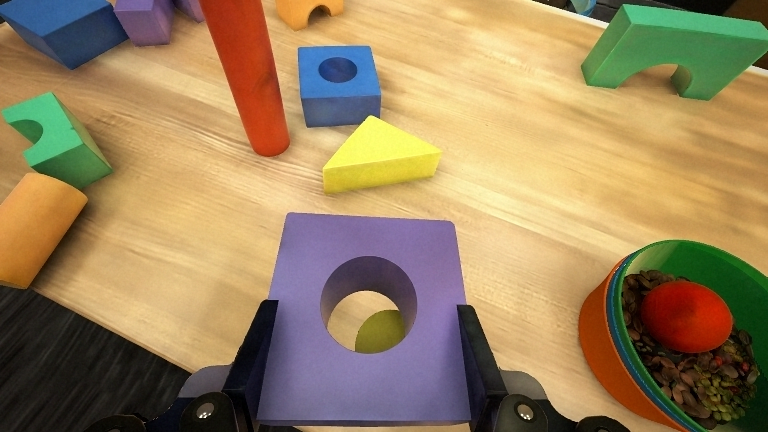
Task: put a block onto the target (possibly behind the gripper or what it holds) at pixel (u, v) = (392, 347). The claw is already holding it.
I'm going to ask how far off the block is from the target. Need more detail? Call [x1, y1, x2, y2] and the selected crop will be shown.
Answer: [210, 132, 510, 432]
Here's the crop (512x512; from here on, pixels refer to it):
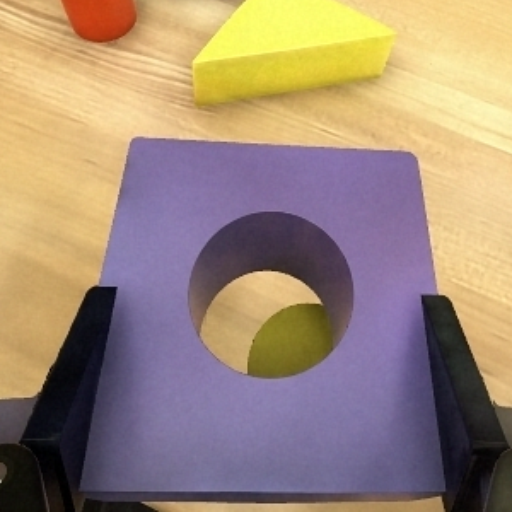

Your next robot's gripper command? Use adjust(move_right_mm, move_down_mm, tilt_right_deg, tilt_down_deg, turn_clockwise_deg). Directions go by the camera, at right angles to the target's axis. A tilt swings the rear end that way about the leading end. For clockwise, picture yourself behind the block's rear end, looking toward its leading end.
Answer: adjust(14.1, 5.9, -1, 5, 0)

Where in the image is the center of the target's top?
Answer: (311, 367)

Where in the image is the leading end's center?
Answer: (266, 336)

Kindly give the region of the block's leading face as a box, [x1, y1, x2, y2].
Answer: [98, 206, 416, 504]

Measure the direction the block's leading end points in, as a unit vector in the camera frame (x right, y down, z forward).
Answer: [-0.08, 0.56, 0.82]

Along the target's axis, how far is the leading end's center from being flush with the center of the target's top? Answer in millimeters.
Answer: Hard to tell from nearly end-on: probably 6 to 25 mm. A look from the side would help.

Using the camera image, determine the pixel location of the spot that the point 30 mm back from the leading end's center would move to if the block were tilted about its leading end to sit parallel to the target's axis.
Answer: (269, 312)

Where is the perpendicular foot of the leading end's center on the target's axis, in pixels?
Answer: (317, 359)

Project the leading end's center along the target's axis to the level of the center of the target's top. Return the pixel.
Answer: (265, 346)
